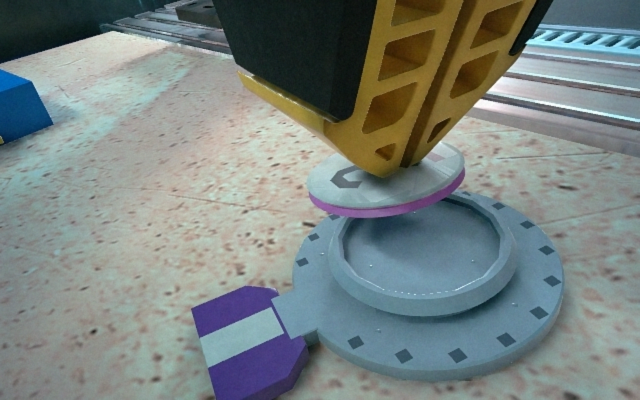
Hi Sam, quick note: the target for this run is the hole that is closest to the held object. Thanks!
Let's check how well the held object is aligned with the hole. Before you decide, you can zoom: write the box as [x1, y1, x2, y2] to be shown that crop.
[250, 50, 600, 400]
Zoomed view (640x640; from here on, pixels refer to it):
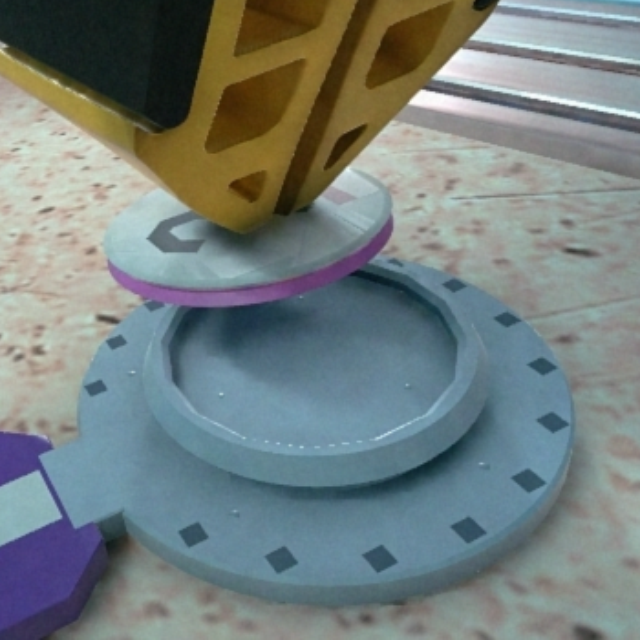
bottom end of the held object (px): (245,235)
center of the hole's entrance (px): (307,338)
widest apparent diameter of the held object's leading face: 289 px
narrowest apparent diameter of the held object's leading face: 124 px
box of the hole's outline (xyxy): [165, 259, 460, 443]
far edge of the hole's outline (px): (299,259)
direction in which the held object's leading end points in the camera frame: [0.20, 0.87, 0.45]
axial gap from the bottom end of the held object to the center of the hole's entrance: 16.3 mm
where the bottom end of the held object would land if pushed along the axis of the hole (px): (254,326)
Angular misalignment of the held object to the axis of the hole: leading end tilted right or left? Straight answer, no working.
right
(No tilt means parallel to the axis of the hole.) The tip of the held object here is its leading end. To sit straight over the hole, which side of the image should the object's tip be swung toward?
Left
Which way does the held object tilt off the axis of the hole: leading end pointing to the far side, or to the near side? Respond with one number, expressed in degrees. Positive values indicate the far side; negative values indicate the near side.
-6
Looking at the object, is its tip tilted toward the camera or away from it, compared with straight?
toward
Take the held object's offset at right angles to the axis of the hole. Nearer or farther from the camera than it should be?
farther
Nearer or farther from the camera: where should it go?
nearer
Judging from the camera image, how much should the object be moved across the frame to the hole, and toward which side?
7.8 mm toward the right
